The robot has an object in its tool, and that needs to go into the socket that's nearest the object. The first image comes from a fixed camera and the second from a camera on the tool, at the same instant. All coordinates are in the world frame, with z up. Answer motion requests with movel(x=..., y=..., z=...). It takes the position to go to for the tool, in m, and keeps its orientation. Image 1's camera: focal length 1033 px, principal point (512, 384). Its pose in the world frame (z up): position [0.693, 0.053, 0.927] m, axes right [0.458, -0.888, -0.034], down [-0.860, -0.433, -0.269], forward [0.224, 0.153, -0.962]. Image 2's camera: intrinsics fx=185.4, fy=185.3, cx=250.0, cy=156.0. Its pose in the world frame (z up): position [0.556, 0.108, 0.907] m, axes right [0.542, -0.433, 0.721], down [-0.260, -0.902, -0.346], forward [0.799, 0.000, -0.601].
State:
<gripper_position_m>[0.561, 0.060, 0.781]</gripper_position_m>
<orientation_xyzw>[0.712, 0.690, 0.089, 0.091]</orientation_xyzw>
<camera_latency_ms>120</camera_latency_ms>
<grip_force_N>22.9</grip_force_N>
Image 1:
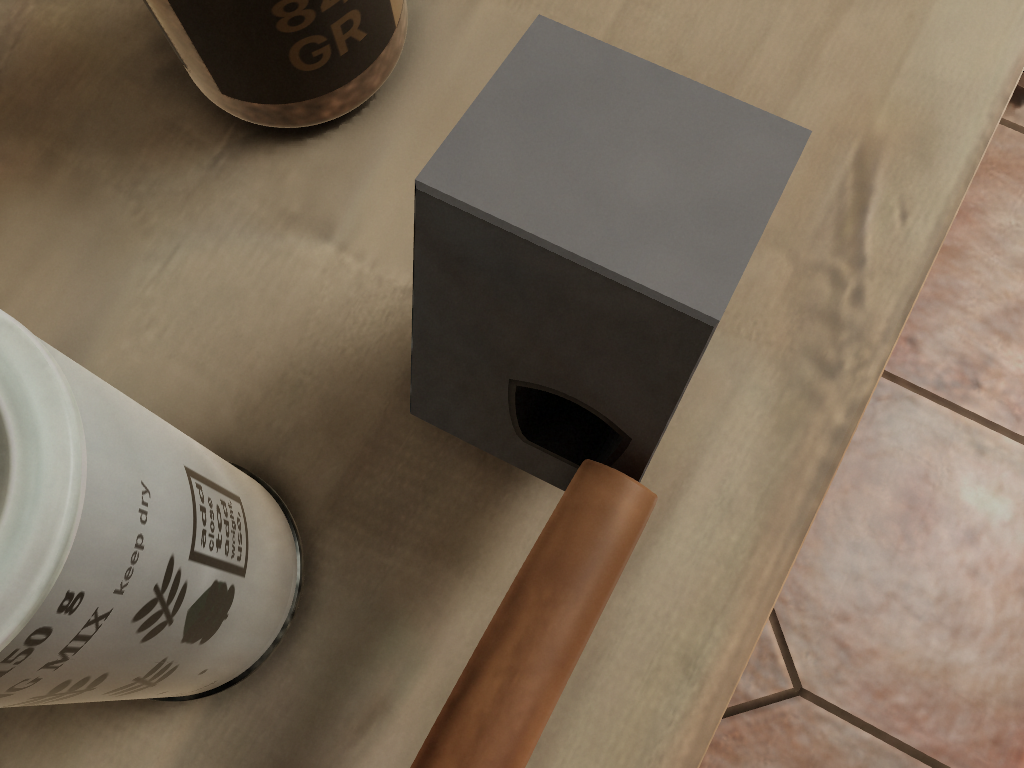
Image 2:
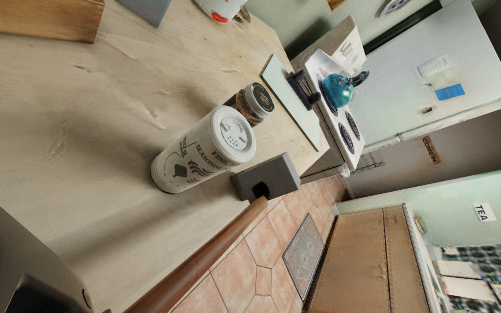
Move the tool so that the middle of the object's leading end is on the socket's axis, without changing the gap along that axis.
movel(x=0.562, y=0.071, z=0.783)
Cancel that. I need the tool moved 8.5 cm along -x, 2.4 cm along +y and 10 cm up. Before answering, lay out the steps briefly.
Now at [0.561, 0.060, 0.781]
Move by [-0.085, 0.024, 0.100]
x: 0.561 - 0.085 = 0.476
y: 0.060 + 0.024 = 0.084
z: 0.781 + 0.100 = 0.881
=> movel(x=0.476, y=0.084, z=0.881)
